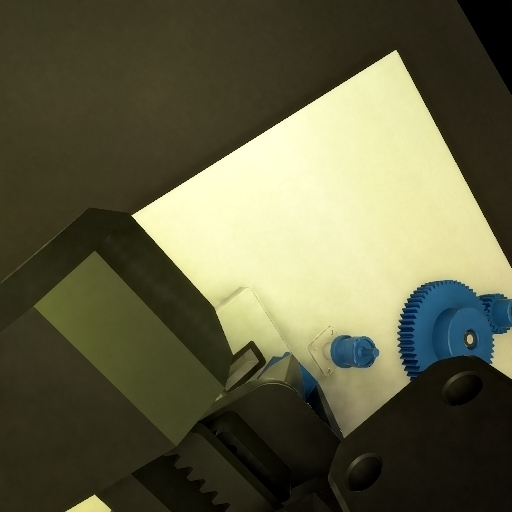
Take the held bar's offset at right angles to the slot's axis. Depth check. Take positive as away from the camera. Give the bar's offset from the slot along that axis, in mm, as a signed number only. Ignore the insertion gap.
+5.0
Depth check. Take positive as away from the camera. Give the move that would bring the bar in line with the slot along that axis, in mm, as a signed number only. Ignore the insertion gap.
-5.0
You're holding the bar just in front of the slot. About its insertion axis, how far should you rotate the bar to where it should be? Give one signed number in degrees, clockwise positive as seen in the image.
+12°
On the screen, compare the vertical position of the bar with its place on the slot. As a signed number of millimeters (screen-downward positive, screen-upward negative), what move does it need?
-2.9 mm
